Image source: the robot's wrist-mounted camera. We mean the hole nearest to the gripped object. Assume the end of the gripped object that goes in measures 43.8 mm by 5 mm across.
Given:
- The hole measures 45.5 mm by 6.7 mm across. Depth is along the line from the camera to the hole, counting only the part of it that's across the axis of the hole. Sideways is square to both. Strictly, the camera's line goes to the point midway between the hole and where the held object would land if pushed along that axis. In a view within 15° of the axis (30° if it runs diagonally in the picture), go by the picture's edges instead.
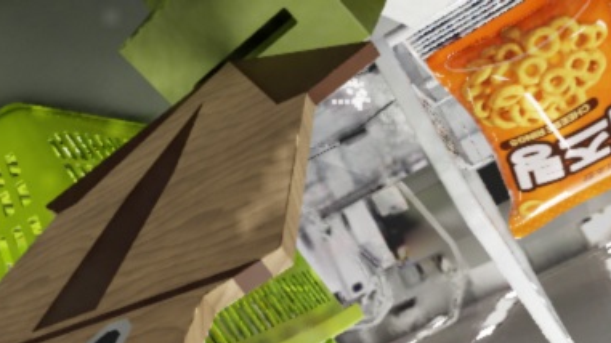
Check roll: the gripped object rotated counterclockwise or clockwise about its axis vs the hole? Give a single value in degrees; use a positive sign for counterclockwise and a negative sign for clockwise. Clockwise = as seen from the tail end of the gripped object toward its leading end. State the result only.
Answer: -10
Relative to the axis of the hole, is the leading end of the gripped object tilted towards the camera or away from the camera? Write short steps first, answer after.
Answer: If it were straight, the gripped object would be seen about 33° from end-on
It's seen about 34° from end-on
Its tail end leans 34 - 33 = 1° away from the camera, so its leading end points towards the camera
=> Towards
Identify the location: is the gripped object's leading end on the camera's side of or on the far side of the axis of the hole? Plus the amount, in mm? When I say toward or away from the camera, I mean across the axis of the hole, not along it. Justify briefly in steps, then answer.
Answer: Leading end at (233, 67), hole at (242, 56)
Gap along the axis ≈ 2.2 mm
Pushed straight in, it lands at (235, 64)
Its miss has a component of 10.4 px away from the camera
Scale that way ≈ 2.64 px/mm
Offset = 10.4 / 2.64 = 3.9 mm
=> 3.9 mm to the far side
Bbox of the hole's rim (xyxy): [191, 6, 298, 100]
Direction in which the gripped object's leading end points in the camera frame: [0.39, -0.66, 0.64]
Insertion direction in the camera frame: [0.39, -0.64, 0.66]
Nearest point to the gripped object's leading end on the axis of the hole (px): (240, 59)
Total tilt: 2°
